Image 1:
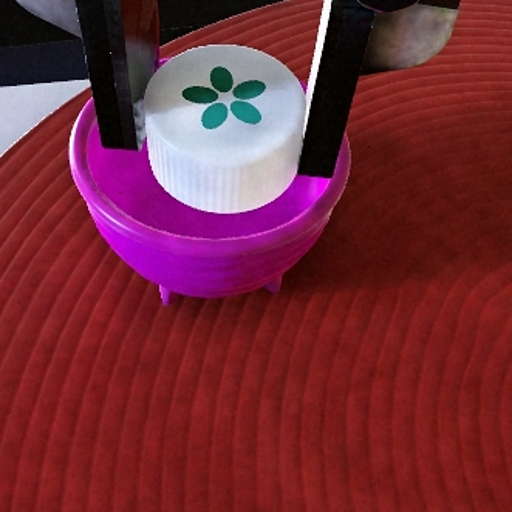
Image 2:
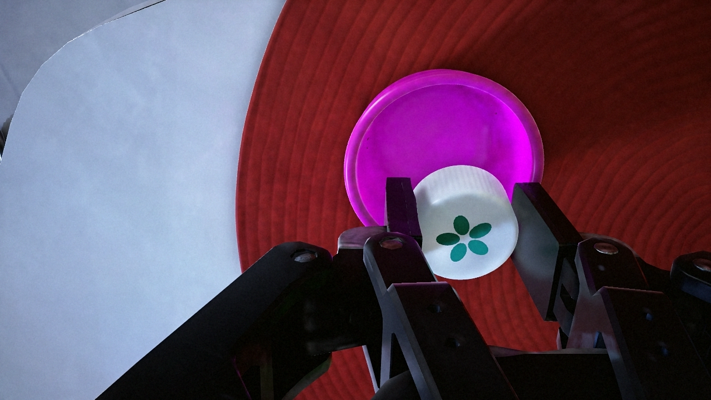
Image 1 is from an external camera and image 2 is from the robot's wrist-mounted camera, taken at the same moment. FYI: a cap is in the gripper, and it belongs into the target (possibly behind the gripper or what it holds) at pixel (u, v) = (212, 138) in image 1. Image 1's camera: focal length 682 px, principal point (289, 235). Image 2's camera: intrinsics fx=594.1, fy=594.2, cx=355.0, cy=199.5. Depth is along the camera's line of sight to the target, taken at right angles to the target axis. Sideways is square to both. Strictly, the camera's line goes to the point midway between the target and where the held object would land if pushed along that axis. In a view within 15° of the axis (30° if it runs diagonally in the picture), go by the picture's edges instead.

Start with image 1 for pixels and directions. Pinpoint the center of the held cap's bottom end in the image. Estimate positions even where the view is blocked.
(225, 154)
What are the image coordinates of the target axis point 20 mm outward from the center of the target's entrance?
(214, 61)
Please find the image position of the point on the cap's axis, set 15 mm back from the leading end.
(226, 102)
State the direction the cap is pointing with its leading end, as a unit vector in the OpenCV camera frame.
[-0.09, 0.53, 0.84]
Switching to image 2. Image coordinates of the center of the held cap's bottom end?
(456, 208)
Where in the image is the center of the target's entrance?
(444, 173)
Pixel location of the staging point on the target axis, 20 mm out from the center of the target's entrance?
(454, 201)
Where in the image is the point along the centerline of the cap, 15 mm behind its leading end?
(464, 237)
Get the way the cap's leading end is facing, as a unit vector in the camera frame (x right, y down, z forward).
[0.00, -0.51, 0.86]
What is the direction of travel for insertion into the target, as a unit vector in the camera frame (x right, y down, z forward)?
[0.00, -0.42, 0.91]
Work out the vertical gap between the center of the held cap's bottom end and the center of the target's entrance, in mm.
5 mm
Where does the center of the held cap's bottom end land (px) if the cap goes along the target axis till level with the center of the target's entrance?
(454, 201)
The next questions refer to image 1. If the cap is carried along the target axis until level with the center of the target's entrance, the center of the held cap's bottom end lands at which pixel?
(224, 171)
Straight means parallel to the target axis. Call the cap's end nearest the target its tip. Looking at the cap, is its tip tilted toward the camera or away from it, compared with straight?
away
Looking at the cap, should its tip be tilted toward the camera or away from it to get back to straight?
toward
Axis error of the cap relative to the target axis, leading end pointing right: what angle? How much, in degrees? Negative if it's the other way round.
+1
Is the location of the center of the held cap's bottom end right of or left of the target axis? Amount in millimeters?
right, 3 mm
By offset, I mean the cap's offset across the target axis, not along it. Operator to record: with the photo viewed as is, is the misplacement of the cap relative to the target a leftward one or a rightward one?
Rightward
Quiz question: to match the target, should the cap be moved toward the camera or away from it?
Away from it
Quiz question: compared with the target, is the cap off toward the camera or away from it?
Toward it
